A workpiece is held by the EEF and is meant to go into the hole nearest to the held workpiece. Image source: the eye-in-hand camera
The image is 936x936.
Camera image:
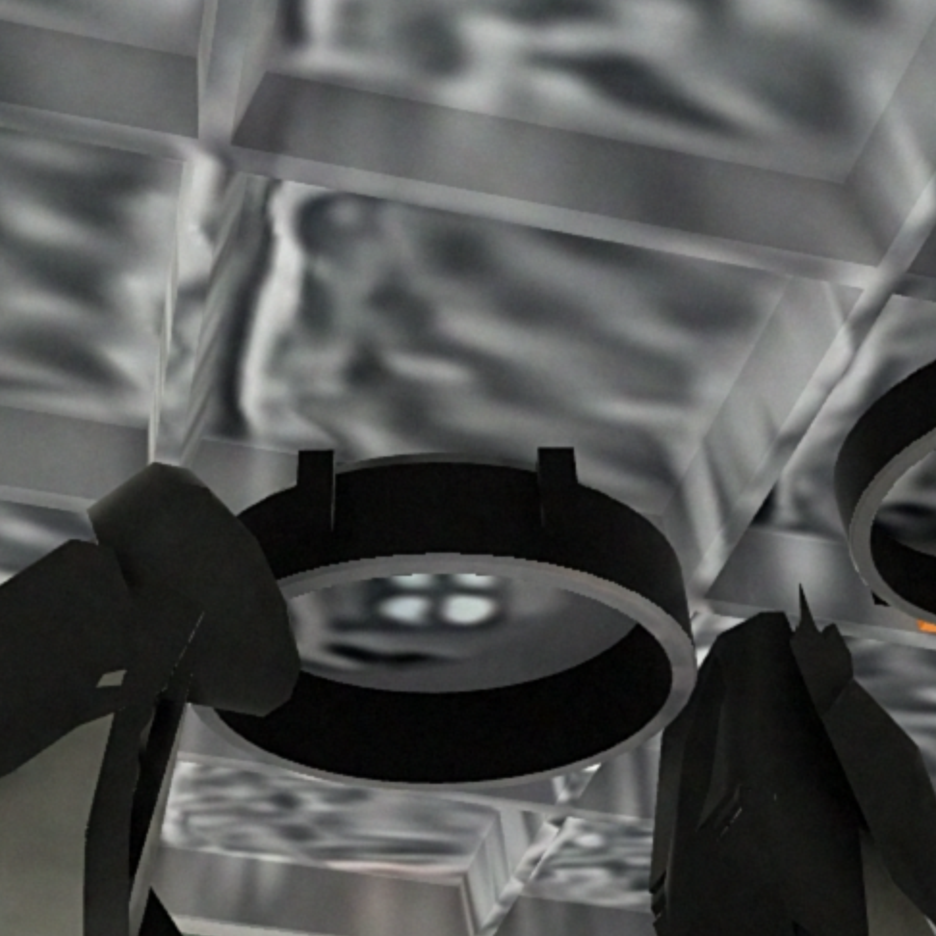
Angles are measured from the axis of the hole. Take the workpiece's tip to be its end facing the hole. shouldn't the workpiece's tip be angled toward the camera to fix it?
no
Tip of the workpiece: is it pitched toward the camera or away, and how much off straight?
Toward, 6°
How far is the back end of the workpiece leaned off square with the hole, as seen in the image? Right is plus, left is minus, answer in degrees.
2°
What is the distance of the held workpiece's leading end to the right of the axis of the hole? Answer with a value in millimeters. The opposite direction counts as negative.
-5.2
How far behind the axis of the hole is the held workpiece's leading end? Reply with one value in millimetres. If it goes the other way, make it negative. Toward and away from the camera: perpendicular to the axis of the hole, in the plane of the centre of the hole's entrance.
-3.1
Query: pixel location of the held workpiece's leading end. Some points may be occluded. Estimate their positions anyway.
(434, 573)
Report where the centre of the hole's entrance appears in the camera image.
(484, 410)
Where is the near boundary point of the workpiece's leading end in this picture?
(432, 442)
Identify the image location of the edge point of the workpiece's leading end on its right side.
(661, 569)
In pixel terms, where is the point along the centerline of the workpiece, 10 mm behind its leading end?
(437, 671)
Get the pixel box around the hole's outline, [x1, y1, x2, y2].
[170, 167, 866, 594]
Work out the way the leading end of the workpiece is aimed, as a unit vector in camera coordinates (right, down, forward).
[0.00, -0.71, 0.71]
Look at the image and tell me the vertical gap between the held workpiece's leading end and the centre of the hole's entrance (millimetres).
23.9
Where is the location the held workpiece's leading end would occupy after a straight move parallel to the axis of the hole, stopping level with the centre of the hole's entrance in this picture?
(438, 391)
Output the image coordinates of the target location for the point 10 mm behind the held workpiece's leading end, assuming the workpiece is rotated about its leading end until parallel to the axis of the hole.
(433, 665)
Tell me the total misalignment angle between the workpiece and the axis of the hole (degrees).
6
